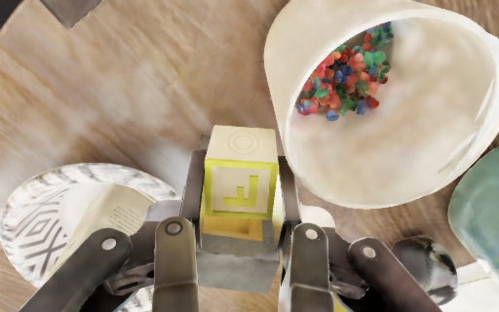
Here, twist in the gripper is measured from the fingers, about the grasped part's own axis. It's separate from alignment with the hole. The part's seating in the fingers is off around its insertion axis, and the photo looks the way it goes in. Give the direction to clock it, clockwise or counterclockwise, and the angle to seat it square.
counterclockwise, 3°

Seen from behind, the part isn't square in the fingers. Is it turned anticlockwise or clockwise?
clockwise

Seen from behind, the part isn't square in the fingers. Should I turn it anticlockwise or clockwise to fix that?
anticlockwise

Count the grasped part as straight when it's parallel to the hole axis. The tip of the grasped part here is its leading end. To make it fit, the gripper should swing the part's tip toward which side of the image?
Left

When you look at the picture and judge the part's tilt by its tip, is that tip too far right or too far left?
The tip is too far right.

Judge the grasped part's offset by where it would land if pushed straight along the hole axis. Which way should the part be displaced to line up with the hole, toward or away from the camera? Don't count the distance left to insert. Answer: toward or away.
away

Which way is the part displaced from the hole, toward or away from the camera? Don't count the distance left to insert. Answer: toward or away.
toward

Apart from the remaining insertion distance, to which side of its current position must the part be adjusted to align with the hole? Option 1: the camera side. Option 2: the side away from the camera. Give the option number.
2

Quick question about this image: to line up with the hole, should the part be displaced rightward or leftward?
It should be displaced leftward.
